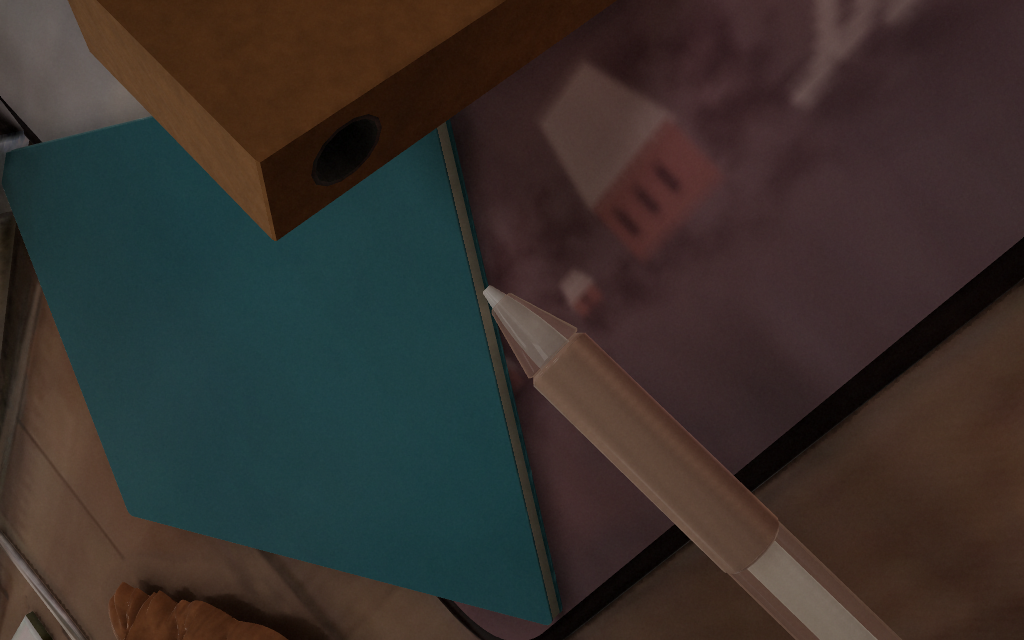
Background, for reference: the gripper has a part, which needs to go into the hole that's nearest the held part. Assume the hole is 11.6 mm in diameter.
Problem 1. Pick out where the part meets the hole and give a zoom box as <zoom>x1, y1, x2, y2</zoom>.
<zoom>290, 0, 850, 560</zoom>
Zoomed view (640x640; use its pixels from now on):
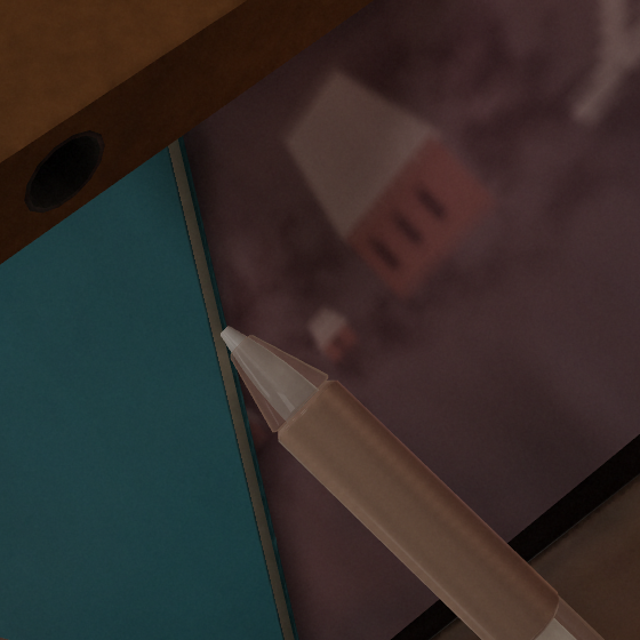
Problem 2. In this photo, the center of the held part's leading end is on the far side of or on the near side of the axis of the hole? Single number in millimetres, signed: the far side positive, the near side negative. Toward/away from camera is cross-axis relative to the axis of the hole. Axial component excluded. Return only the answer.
2.9
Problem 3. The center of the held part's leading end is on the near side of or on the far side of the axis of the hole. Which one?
far side
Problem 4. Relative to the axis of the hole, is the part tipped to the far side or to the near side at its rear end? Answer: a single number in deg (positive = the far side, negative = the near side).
7
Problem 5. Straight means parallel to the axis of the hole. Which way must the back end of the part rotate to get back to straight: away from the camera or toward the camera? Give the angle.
Toward the camera, 7°
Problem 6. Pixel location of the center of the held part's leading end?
(224, 330)
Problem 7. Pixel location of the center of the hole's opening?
(65, 172)
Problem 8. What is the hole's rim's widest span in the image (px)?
91
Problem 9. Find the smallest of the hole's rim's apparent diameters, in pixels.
43
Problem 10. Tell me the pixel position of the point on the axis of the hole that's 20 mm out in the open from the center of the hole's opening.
(173, 277)
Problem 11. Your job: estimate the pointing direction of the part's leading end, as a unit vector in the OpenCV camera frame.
[-0.72, -0.69, 0.08]
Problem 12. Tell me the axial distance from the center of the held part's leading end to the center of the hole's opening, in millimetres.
28.5
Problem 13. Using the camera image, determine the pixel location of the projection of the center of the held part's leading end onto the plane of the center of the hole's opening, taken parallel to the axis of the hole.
(71, 181)
